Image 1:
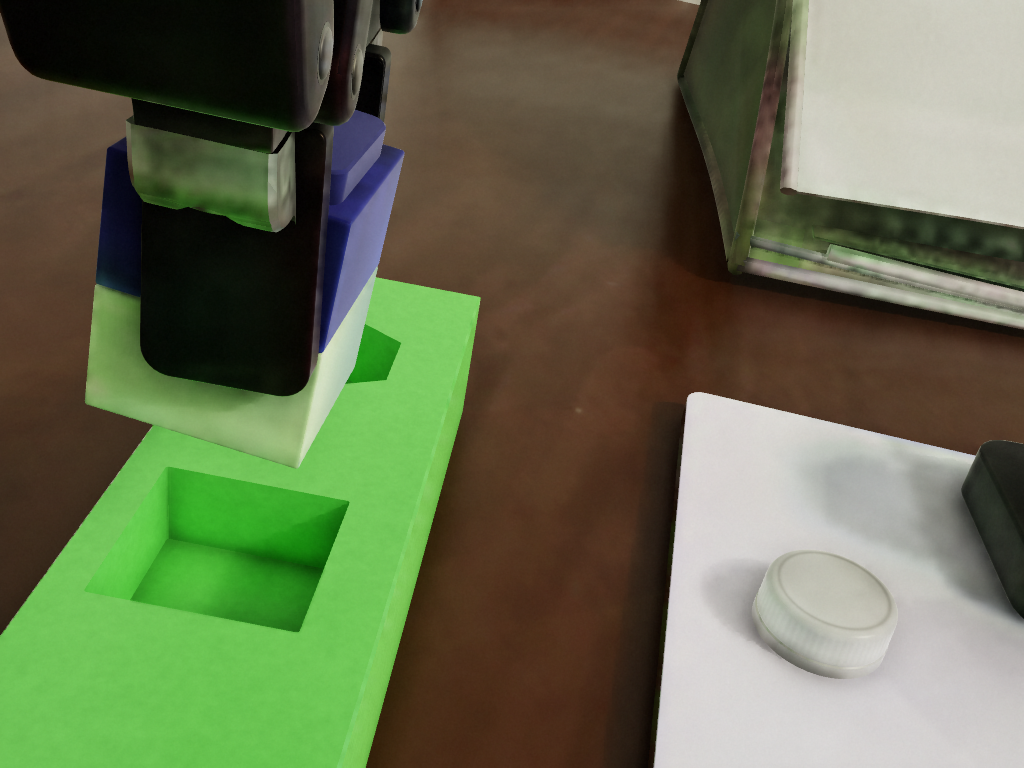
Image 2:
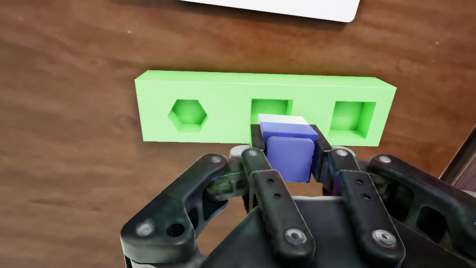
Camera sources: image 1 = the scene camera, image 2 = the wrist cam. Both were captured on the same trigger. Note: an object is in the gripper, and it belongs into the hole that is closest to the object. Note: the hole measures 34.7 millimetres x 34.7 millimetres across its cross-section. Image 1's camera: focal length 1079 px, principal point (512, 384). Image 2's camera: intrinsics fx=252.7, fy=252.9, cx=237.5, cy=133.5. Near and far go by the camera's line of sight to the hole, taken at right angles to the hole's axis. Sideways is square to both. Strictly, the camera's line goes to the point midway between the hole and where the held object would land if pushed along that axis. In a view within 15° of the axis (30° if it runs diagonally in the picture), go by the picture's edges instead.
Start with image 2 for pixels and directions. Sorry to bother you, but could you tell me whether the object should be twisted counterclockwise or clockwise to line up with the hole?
Counterclockwise
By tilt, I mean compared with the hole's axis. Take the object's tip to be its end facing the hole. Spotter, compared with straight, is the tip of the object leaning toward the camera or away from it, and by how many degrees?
Away from the camera, 6°
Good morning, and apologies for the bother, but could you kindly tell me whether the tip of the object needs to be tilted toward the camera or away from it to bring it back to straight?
Toward
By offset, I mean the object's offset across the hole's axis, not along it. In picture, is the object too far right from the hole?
Yes
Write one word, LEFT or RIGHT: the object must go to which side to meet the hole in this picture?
LEFT
